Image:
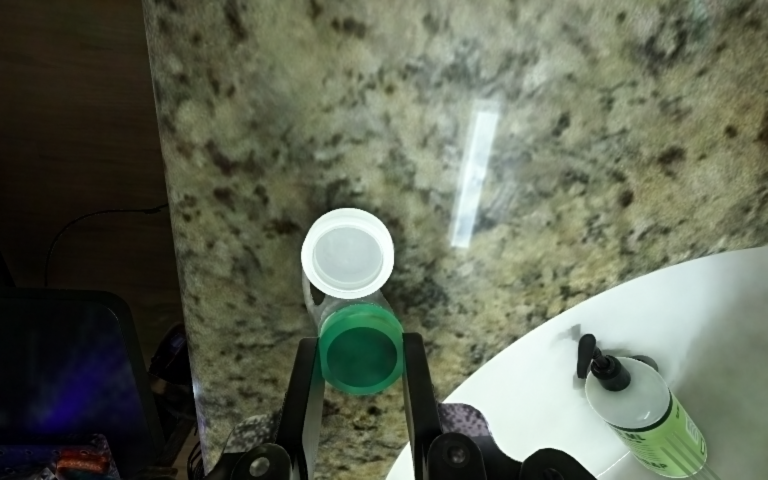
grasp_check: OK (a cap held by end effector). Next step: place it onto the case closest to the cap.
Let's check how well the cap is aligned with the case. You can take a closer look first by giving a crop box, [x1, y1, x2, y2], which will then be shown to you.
[280, 270, 430, 420]
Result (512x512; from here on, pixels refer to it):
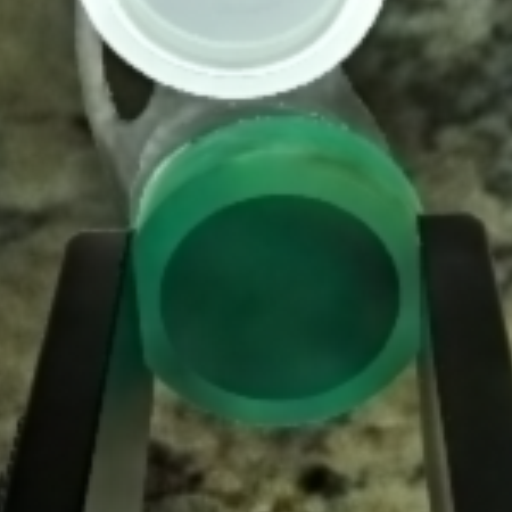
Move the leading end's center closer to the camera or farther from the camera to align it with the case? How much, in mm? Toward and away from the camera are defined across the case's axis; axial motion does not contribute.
farther, 2 mm
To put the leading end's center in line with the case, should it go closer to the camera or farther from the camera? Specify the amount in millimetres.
farther, 2 mm
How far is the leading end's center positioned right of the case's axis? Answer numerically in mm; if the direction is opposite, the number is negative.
3
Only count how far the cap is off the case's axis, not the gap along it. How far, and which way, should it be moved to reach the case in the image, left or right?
3 mm left
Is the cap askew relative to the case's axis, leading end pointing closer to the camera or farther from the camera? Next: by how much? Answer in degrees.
farther, 7°
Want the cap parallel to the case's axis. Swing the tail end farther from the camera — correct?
yes
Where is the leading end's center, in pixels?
x=281, y=246
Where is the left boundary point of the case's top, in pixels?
x=127, y=217
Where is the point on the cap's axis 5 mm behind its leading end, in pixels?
x=280, y=275
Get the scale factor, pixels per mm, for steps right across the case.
9.1
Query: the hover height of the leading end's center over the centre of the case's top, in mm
6 mm
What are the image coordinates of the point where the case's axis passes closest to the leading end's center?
x=247, y=258
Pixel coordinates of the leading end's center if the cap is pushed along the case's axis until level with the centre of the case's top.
x=282, y=210
